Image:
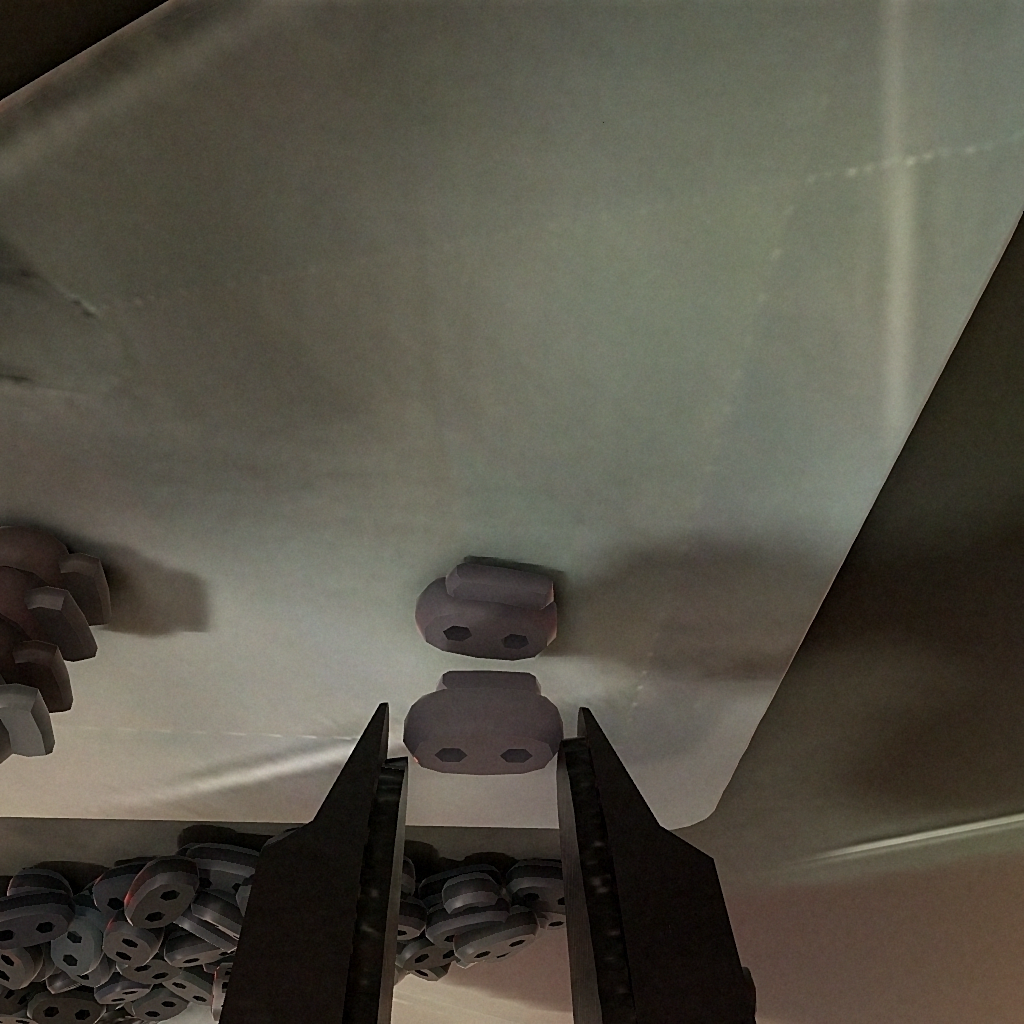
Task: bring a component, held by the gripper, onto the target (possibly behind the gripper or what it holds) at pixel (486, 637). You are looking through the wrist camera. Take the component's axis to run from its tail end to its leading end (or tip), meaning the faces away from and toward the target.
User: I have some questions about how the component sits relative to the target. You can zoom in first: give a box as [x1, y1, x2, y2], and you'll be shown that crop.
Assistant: [360, 540, 630, 810]
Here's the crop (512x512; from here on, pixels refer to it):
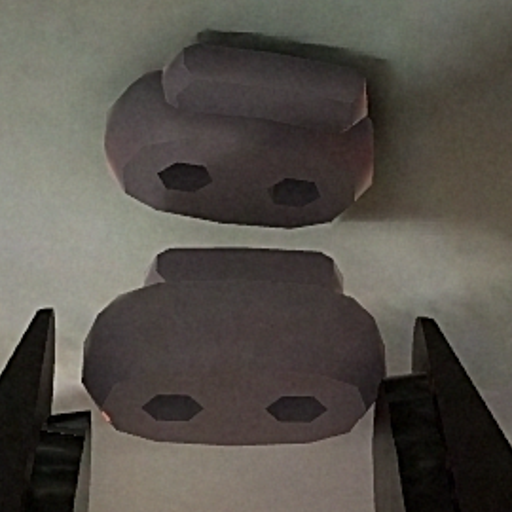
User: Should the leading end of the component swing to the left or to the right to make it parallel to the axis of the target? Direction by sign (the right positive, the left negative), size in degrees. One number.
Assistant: +1
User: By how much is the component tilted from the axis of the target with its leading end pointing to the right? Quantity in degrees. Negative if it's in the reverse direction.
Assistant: -1
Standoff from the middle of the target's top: 1.3 cm
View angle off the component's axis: 60°
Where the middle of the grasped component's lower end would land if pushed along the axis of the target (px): (237, 171)
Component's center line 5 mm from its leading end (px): (234, 381)
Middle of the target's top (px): (239, 184)
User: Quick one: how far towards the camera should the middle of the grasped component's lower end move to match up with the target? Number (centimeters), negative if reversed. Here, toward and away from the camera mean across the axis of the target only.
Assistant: -0.2
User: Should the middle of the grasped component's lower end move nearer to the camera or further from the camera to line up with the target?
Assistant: Further
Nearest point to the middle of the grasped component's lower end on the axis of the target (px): (237, 333)
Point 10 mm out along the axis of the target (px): (238, 294)
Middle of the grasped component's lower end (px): (235, 320)
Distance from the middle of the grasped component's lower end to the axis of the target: 0.2 cm
